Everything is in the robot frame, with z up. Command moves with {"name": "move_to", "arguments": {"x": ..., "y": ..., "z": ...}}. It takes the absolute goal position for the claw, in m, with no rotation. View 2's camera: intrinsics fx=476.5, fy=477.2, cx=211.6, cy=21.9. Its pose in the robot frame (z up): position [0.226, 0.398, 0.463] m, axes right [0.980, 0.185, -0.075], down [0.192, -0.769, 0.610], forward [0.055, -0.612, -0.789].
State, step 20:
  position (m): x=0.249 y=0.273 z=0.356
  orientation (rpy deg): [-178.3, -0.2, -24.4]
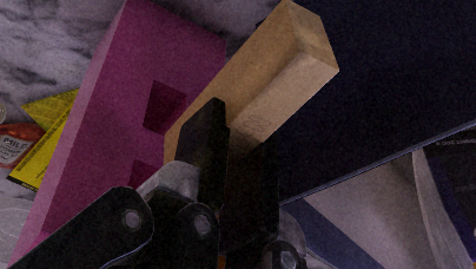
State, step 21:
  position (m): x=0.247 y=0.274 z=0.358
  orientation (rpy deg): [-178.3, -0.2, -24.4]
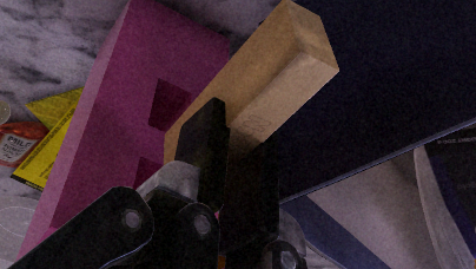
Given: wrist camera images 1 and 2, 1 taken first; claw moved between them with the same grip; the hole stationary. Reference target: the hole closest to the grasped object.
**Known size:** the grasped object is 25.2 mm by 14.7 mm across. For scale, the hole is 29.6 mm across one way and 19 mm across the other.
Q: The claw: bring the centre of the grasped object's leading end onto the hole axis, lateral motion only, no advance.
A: {"name": "move_to", "arguments": {"x": 0.247, "y": 0.274, "z": 0.358}}

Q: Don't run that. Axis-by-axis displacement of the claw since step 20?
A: x=-0.002 y=0.001 z=0.002
